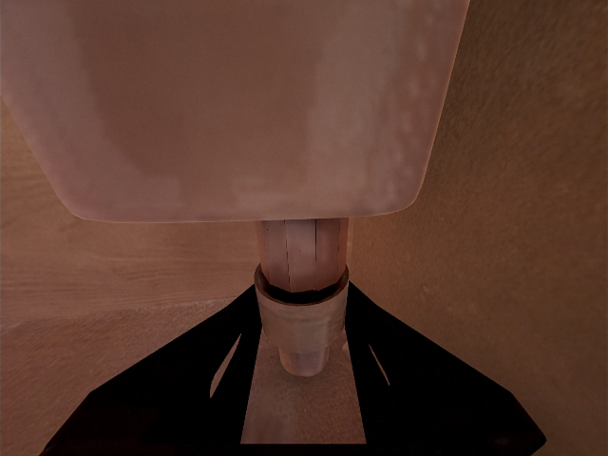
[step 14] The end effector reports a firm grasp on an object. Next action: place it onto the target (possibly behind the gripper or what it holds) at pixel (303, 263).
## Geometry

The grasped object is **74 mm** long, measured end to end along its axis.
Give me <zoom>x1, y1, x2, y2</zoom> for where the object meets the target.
<zoom>210, 210, 410, 410</zoom>
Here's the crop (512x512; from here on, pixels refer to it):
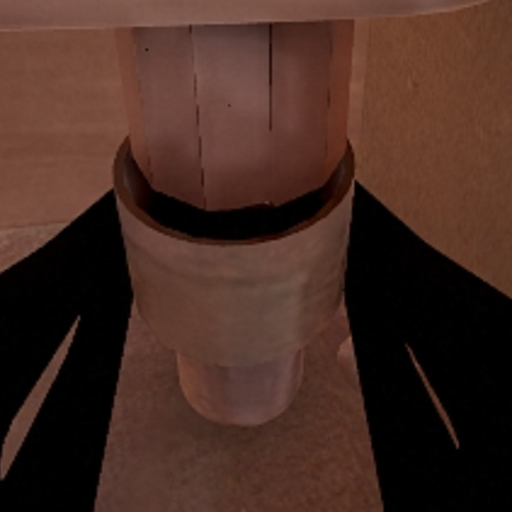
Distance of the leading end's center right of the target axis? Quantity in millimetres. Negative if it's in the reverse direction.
-1.0
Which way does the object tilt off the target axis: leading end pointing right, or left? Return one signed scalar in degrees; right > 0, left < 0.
+1
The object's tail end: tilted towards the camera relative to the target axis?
No
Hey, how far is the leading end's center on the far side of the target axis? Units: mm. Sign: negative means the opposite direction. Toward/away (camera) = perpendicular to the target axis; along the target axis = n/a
-1.8
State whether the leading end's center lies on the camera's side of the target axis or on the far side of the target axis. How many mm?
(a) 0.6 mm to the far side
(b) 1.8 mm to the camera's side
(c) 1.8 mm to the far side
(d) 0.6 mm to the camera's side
b
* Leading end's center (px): (234, 152)
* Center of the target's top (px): (238, 137)
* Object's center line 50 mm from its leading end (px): (239, 319)
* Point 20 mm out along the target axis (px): (241, 217)
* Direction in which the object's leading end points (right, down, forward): [-0.02, -0.89, -0.46]
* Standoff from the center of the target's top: 2.0 mm
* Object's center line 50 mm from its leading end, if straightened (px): (241, 327)
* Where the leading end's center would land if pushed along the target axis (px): (233, 143)
